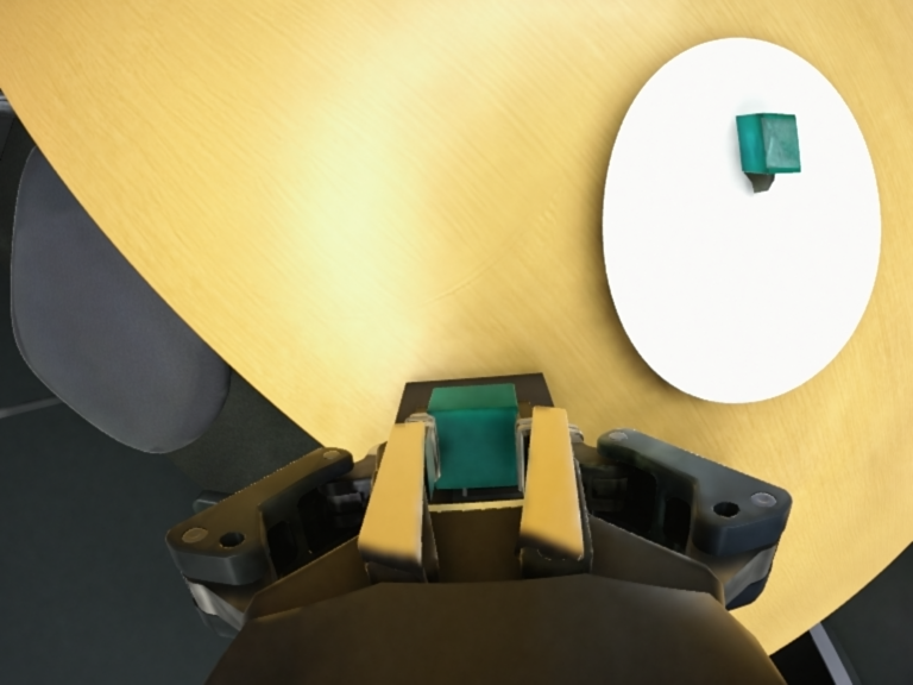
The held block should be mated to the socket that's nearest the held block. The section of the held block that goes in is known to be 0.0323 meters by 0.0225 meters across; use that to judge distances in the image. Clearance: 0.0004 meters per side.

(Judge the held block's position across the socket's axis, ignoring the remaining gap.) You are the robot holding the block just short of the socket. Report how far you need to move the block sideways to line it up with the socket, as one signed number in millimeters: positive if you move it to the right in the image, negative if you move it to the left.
+10.1 mm
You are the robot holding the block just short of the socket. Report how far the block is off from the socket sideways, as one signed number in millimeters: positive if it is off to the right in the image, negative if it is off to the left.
-10.1 mm
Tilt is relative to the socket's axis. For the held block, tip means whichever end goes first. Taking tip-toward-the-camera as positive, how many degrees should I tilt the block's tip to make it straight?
-7 degrees
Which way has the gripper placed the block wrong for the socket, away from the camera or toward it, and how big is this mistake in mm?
Toward the camera, 2.0 mm.
